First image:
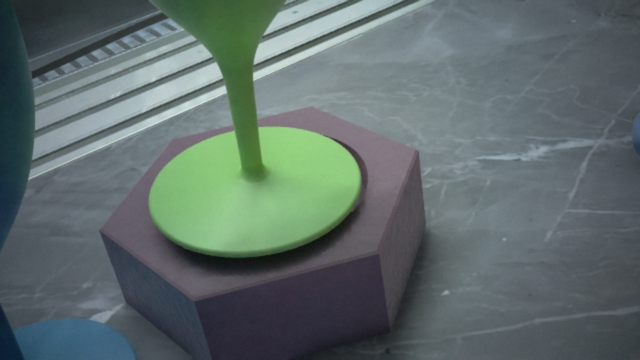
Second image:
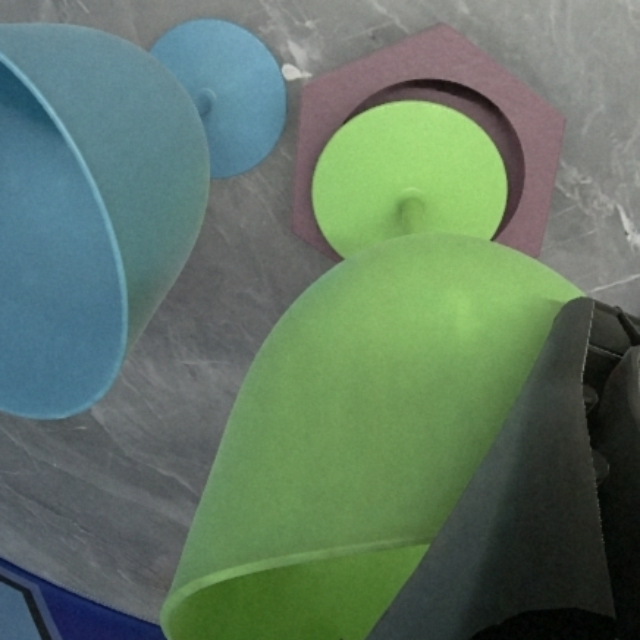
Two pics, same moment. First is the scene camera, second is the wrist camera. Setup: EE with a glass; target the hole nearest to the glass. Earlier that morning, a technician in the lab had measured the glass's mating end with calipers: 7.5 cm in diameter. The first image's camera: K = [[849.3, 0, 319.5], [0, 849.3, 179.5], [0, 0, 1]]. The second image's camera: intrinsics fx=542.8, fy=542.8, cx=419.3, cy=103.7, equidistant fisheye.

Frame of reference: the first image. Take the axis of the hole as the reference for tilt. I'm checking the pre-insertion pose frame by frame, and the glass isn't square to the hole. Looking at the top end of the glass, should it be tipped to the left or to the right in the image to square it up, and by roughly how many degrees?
To the left, about 3.4°

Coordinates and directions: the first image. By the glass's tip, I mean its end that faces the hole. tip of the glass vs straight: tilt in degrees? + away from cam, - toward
+2.2°

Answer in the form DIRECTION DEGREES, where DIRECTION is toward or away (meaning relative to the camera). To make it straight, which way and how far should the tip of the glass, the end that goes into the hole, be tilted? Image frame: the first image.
toward 2.2

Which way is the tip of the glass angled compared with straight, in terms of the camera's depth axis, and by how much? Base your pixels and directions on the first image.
Away from the camera, 2.2°

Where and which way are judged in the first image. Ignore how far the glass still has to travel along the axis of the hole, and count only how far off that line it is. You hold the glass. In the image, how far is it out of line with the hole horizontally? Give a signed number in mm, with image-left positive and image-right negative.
+2.1 mm

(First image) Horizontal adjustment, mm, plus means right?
2.1 mm

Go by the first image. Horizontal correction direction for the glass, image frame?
right

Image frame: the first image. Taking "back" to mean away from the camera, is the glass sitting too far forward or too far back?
too far forward
